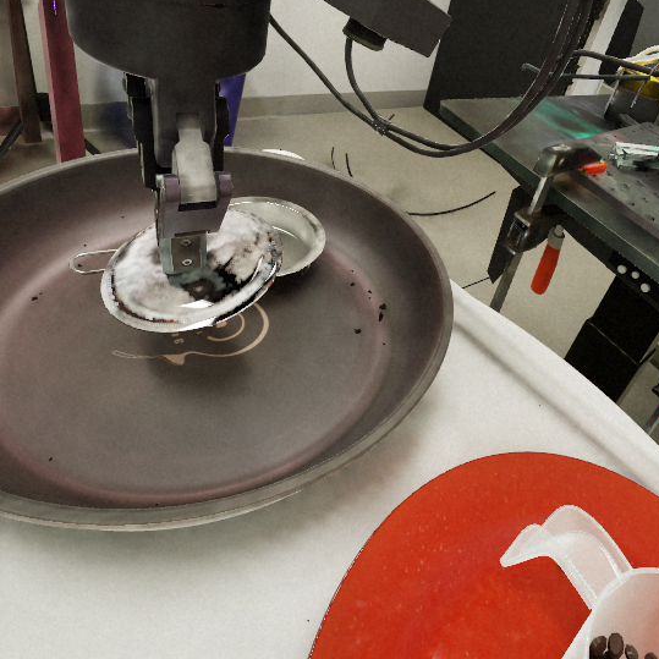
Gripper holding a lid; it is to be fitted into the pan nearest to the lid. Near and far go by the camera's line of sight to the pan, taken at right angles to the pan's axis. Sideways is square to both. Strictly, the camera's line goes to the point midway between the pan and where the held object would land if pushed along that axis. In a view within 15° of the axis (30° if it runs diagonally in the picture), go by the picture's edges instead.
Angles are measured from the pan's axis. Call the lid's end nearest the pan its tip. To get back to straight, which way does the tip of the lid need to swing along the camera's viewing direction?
Toward the camera
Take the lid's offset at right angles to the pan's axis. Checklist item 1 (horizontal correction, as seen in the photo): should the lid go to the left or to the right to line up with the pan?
Right
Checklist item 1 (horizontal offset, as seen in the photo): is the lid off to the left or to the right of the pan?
Left
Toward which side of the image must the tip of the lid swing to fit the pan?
Left
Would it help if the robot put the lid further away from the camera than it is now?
Yes
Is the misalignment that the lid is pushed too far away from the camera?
No
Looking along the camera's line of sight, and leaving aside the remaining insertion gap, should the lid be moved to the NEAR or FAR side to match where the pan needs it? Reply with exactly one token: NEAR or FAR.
FAR
